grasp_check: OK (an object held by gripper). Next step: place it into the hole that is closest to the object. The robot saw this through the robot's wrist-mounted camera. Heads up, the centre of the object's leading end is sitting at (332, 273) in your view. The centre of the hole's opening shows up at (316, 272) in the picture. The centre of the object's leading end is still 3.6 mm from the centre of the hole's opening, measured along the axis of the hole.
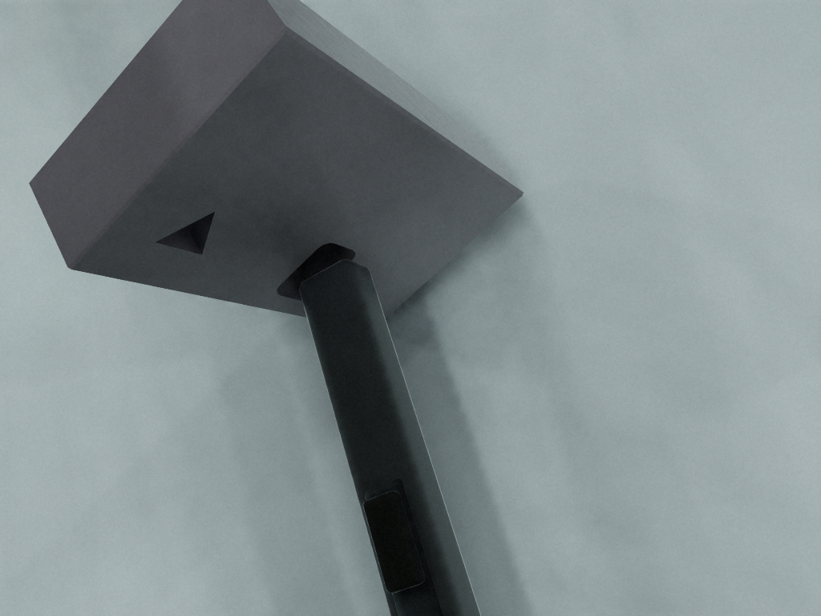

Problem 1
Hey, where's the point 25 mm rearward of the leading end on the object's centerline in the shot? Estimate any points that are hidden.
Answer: (366, 388)

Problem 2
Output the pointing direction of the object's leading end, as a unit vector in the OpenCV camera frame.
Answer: [-0.30, -0.88, 0.36]

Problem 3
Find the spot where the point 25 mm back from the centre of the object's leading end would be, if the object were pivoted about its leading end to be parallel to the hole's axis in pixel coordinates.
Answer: (395, 372)

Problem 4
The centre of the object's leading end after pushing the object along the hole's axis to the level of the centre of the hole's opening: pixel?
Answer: (323, 259)

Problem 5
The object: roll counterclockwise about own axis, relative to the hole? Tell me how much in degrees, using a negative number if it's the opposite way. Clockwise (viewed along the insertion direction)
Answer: 0

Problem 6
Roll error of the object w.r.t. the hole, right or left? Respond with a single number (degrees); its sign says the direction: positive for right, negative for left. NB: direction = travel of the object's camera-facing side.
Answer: 0

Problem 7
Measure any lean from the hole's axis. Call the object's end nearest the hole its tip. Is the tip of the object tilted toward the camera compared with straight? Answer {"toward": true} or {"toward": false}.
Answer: {"toward": true}

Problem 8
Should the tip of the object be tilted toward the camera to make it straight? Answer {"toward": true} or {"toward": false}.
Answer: {"toward": false}

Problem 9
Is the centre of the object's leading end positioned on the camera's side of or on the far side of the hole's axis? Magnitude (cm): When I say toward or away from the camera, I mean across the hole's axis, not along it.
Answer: 0.29 cm to the camera's side

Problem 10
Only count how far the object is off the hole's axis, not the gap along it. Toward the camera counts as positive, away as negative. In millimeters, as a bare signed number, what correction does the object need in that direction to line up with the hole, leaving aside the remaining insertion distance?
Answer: -2.9

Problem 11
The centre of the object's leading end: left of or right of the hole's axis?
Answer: Right

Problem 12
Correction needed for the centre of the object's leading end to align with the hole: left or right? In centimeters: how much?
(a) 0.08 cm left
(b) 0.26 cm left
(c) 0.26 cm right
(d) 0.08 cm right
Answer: b

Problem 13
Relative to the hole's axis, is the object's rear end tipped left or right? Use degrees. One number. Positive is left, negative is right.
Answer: +14

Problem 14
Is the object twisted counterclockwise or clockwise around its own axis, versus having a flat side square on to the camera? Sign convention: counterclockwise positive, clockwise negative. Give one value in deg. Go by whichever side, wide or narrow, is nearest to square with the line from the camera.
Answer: +30
